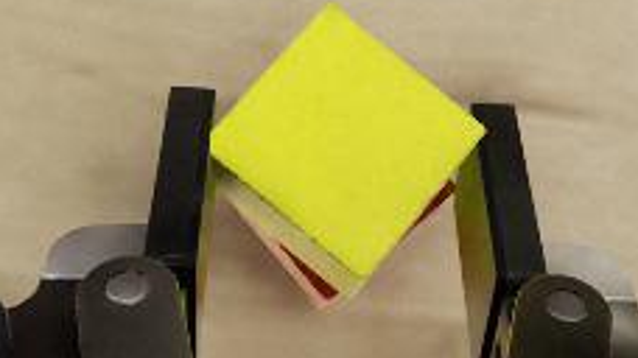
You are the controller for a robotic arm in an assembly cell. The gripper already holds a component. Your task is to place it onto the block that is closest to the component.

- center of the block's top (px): [336, 176]
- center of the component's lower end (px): [334, 176]
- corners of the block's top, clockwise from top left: [209, 163], [345, 54], [460, 188], [327, 303]
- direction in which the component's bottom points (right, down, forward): [-0.10, 0.26, 0.96]

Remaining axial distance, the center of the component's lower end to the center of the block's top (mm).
Can't tell exactly from nearly end-on: roughly 0 to 7 mm. A side view would settle it.
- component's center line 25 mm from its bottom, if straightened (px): [342, 149]

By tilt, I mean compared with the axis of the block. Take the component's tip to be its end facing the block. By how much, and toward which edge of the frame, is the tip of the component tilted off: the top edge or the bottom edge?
2.4° toward the bottom edge

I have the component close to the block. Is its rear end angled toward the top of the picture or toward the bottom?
Top

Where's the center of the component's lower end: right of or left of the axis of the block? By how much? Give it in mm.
left, 0.4 mm

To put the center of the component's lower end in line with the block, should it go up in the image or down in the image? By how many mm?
up, 0.2 mm

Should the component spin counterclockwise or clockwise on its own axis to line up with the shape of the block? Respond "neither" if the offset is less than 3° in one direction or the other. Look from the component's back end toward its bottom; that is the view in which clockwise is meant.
clockwise

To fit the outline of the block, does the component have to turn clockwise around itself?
yes
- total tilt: 2.4°
